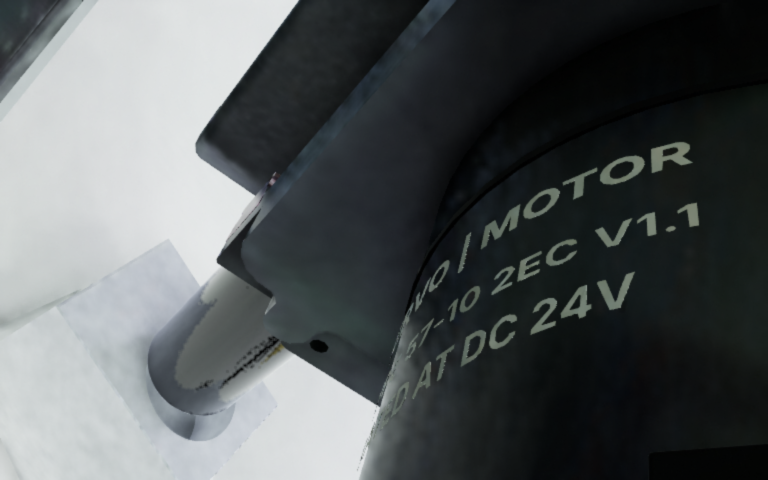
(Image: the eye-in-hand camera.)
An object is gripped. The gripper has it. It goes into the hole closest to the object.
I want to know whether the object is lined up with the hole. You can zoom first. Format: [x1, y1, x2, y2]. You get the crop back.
[90, 200, 370, 480]
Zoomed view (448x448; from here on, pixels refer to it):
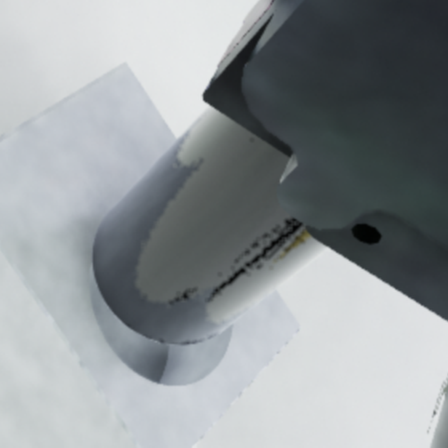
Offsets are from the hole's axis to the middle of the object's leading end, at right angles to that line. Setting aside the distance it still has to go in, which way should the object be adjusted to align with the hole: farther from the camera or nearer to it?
Farther
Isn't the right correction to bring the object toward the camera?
No
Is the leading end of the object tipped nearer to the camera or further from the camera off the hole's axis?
further
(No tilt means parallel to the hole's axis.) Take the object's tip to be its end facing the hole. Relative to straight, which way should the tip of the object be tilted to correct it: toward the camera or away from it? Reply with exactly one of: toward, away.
toward
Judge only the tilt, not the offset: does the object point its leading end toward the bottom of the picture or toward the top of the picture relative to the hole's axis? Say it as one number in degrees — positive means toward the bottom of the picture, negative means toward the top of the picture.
+9
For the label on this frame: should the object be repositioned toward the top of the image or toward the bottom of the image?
Bottom
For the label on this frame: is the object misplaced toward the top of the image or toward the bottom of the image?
Top
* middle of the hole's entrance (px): (164, 296)
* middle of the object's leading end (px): (169, 268)
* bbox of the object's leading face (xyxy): [89, 193, 243, 346]
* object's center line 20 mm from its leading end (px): (208, 232)
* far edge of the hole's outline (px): (222, 268)
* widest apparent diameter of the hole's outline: 180 px
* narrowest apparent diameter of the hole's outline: 136 px
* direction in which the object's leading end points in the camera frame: [-0.56, 0.48, 0.68]
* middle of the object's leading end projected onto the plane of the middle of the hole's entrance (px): (149, 277)
